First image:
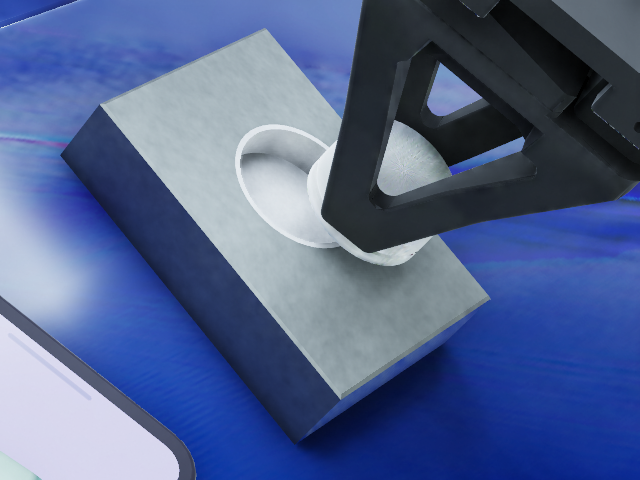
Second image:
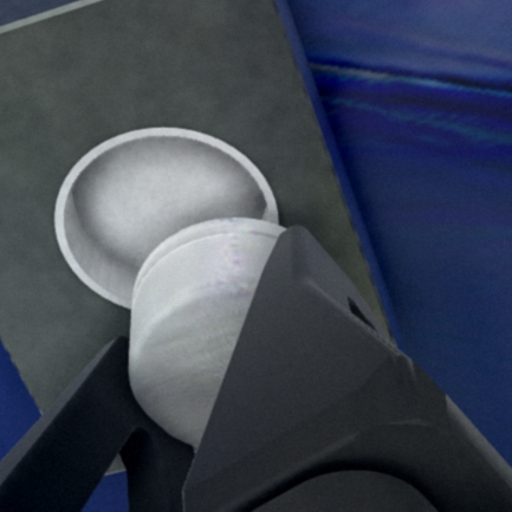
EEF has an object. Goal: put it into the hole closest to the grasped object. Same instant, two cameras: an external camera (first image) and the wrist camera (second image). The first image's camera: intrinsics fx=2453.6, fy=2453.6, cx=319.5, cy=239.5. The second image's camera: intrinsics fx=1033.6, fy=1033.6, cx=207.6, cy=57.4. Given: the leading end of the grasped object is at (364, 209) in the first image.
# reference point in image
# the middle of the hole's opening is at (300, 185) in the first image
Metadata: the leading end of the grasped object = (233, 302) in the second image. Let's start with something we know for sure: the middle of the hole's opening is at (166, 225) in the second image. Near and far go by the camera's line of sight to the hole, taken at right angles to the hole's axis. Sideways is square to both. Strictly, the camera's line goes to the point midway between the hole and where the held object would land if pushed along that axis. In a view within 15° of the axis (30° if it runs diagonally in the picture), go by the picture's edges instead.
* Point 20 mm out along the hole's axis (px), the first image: (345, 135)
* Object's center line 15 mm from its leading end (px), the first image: (400, 171)
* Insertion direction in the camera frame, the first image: [-0.51, 0.55, 0.66]
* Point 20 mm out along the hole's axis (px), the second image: (158, 310)
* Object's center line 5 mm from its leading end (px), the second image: (234, 323)
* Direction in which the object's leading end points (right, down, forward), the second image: [-0.01, -0.43, 0.90]
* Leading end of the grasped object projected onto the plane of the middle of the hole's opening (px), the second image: (233, 282)
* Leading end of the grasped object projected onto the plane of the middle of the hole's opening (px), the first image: (352, 221)
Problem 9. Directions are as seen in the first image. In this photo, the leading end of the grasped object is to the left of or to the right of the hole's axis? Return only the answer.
Right
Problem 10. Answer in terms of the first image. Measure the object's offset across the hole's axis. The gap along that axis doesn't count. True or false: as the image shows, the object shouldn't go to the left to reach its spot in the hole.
False
